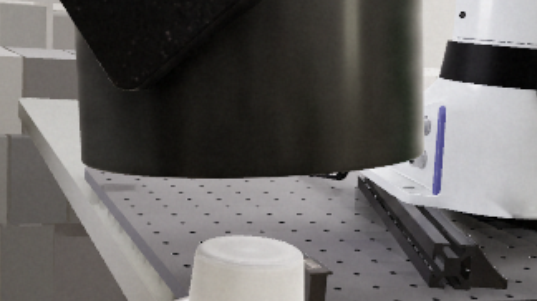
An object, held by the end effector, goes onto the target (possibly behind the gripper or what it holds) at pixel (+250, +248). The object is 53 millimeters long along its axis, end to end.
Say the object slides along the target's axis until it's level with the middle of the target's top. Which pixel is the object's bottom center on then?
(246, 254)
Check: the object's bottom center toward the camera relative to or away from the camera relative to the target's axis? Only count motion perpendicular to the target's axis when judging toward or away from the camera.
toward
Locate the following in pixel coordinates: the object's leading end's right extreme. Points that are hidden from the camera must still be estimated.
(421, 148)
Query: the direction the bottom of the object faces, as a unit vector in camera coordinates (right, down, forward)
[0.03, 0.98, 0.18]
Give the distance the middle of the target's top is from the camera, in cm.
14.0 cm
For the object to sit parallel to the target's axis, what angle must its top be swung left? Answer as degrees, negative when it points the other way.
-6
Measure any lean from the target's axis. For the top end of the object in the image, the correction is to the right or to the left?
right
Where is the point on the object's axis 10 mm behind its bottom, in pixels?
(251, 88)
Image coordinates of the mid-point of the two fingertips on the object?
(275, 60)
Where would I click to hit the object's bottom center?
(253, 153)
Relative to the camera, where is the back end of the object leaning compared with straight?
Away from the camera
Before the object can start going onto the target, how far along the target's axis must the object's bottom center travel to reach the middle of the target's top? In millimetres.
16 mm
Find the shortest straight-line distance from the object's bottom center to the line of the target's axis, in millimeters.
3
